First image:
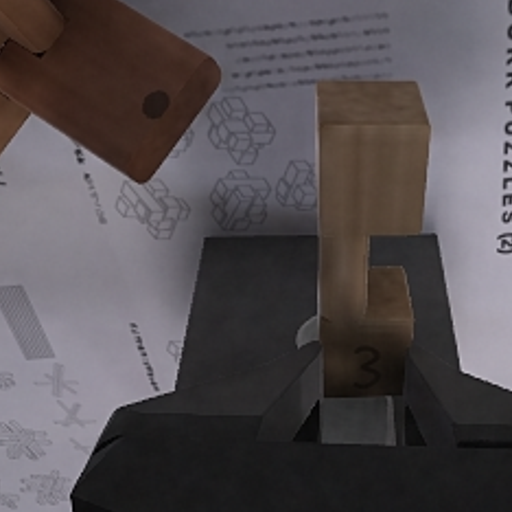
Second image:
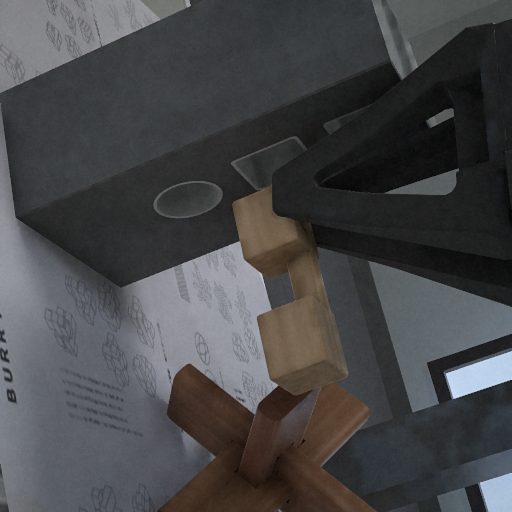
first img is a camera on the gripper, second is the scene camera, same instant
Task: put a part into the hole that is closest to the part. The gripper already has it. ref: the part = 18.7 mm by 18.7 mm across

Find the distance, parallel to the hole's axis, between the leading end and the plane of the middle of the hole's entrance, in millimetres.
14.7 mm
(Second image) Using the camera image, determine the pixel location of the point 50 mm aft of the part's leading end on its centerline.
(301, 342)
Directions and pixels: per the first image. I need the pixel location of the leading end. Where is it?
(361, 370)
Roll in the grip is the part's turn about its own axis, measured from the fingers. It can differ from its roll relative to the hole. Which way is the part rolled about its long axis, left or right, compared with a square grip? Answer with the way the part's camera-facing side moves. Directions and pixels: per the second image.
Left
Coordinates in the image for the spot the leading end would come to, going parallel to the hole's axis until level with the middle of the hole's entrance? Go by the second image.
(259, 163)
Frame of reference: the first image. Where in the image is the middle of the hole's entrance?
(343, 430)
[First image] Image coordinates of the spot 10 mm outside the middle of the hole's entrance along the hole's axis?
(342, 399)
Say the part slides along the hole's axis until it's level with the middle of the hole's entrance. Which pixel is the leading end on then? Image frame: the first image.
(361, 416)
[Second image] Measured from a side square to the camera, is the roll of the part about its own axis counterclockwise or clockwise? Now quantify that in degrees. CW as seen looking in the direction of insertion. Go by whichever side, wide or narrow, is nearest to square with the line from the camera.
Counterclockwise, 19°
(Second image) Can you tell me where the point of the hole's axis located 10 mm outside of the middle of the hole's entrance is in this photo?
(282, 190)
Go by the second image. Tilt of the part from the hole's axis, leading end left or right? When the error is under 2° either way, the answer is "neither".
neither
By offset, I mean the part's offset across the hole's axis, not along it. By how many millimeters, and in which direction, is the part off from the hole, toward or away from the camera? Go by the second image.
2.9 mm toward the camera
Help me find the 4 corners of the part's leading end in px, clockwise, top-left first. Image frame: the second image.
(230, 201), (283, 179), (306, 202), (255, 223)
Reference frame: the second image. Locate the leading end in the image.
(269, 202)
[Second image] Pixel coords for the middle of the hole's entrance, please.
(276, 164)
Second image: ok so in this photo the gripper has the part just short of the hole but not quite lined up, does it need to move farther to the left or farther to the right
farther to the right
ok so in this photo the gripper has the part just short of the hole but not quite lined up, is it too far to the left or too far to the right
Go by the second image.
too far to the left
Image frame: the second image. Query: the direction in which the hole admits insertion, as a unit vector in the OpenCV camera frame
[-0.21, -0.87, 0.45]
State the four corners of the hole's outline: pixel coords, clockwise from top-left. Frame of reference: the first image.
(298, 398), (387, 396), (392, 464), (295, 466)
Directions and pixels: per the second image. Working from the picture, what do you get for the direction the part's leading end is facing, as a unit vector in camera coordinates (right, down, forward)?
[-0.19, -0.86, 0.47]
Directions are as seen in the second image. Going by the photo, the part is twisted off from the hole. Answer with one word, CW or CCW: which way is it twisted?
CCW
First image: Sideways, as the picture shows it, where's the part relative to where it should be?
Too far right
